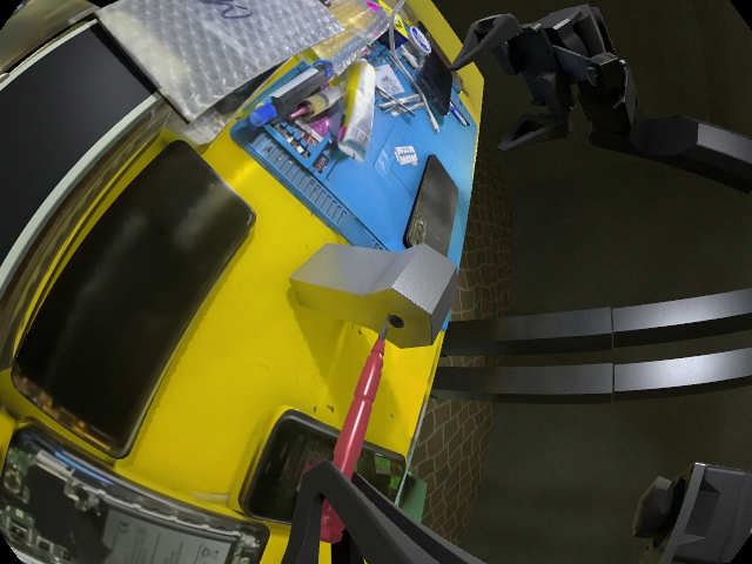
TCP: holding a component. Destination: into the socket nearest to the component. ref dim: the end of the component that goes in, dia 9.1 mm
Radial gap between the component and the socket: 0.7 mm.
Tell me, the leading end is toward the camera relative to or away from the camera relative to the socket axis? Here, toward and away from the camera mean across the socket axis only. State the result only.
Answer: Toward
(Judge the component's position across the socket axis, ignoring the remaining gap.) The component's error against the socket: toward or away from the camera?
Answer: Toward
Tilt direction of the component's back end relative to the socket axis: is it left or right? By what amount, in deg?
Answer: Right, 15°
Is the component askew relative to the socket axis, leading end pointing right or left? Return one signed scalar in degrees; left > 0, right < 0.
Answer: 15
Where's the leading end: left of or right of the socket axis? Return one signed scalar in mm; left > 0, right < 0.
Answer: 6.1
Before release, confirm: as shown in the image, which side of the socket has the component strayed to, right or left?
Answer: Left
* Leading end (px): (389, 312)
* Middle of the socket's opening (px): (396, 321)
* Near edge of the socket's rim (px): (399, 317)
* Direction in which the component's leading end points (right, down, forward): [0.25, -0.70, 0.67]
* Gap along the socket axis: 2.6 mm
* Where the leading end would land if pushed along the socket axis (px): (391, 309)
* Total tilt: 15°
